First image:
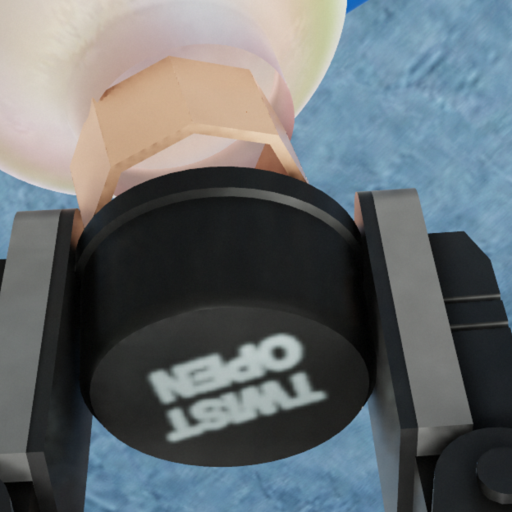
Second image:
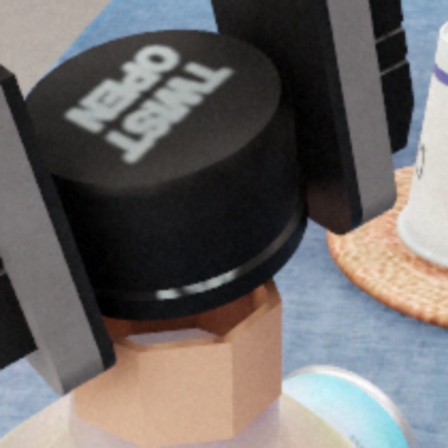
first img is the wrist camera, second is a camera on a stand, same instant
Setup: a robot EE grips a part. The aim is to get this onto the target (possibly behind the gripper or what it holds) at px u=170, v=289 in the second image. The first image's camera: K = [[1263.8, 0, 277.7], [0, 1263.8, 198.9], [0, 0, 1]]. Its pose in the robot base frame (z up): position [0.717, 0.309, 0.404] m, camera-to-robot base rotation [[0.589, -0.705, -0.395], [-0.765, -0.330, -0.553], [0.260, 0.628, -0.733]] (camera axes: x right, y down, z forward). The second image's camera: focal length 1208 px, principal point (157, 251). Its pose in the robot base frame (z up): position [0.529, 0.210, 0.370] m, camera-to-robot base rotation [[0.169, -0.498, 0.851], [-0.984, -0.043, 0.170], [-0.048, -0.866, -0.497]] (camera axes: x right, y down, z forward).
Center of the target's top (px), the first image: (201, 215)
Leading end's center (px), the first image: (220, 267)
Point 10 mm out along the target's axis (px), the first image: (220, 272)
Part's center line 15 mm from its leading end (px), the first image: (225, 377)
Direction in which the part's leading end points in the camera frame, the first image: [-0.06, -0.73, 0.68]
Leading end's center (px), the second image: (168, 221)
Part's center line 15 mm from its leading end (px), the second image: (146, 117)
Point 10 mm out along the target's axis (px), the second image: (166, 216)
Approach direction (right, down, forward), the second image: [0.05, 0.87, 0.50]
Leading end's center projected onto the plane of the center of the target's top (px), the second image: (171, 289)
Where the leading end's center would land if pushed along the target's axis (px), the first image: (203, 215)
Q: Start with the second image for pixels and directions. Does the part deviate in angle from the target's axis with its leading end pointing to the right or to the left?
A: Right
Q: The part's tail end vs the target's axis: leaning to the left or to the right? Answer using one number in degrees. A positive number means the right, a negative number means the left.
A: -7
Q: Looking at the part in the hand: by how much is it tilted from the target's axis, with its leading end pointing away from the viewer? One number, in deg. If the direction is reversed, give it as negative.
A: +11
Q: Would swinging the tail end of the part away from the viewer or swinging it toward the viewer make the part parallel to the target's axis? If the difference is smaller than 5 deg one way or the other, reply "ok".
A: Away
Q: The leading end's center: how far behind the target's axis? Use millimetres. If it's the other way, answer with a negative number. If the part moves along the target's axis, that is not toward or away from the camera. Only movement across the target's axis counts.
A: 0
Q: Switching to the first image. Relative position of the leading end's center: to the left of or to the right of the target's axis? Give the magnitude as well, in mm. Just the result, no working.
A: 0 mm
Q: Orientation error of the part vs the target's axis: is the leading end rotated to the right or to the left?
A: Right
